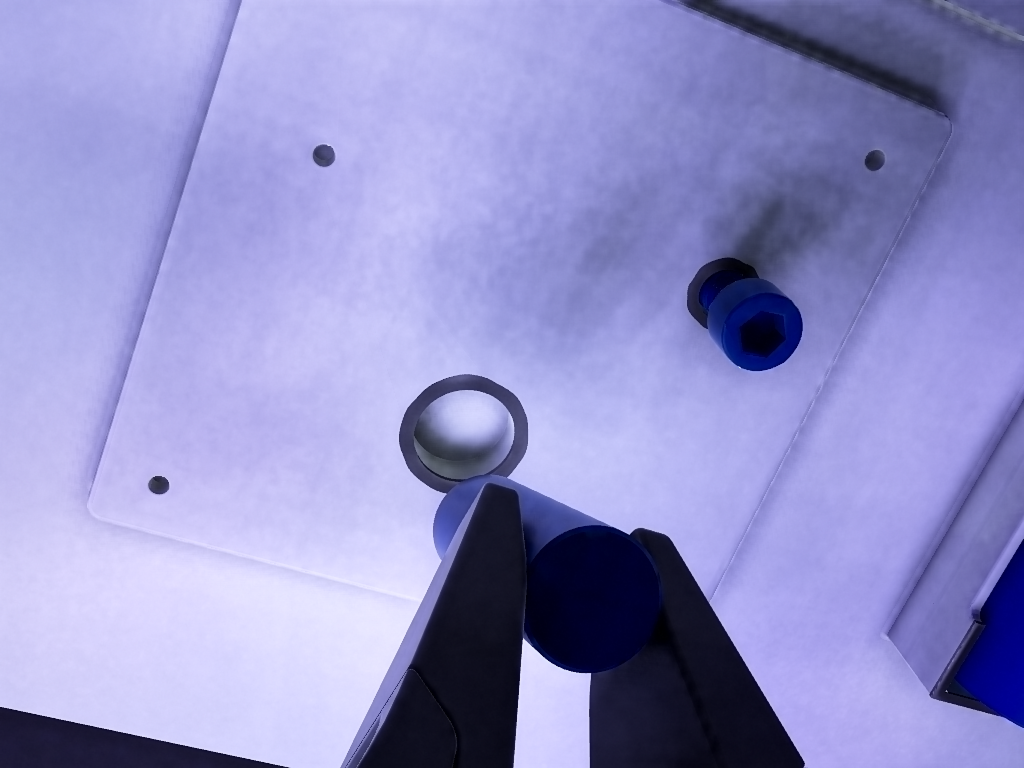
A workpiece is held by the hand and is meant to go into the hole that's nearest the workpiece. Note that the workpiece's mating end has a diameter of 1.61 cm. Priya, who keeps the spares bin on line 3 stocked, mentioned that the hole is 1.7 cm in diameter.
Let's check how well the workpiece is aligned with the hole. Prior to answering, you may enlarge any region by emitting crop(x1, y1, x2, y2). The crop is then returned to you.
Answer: crop(200, 228, 740, 768)
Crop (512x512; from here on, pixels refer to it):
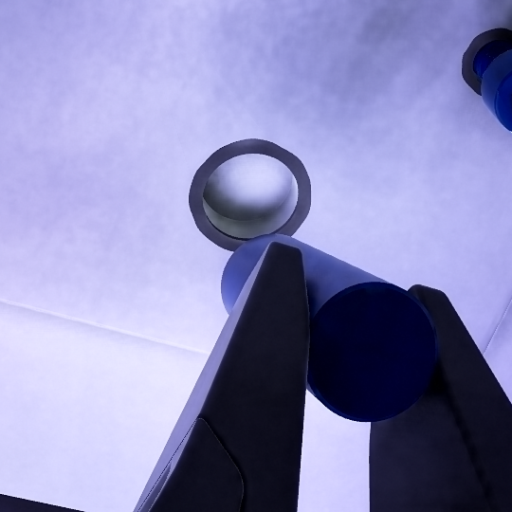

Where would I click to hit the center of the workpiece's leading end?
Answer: (271, 285)

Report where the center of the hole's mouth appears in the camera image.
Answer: (251, 198)

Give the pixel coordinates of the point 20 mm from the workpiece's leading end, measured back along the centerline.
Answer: (305, 307)

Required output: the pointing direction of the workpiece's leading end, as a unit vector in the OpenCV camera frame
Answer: [-0.25, -0.04, 0.97]

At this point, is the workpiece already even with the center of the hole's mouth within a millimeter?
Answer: no

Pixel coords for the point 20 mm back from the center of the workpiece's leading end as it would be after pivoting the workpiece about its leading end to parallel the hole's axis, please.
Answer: (289, 357)

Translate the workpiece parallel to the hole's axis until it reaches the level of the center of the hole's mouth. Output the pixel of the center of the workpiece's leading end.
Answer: (250, 200)

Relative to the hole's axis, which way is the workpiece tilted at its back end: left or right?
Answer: right

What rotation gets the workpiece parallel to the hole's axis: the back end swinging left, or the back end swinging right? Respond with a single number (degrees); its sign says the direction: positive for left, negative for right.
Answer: +10.9

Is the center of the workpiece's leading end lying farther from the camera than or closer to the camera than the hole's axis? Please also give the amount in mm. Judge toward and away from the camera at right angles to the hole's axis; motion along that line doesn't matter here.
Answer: 0.5 mm farther

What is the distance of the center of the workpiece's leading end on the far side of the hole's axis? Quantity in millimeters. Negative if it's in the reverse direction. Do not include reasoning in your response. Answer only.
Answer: +0.5

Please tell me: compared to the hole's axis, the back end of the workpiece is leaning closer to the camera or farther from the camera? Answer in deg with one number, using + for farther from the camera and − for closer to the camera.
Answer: -18.8
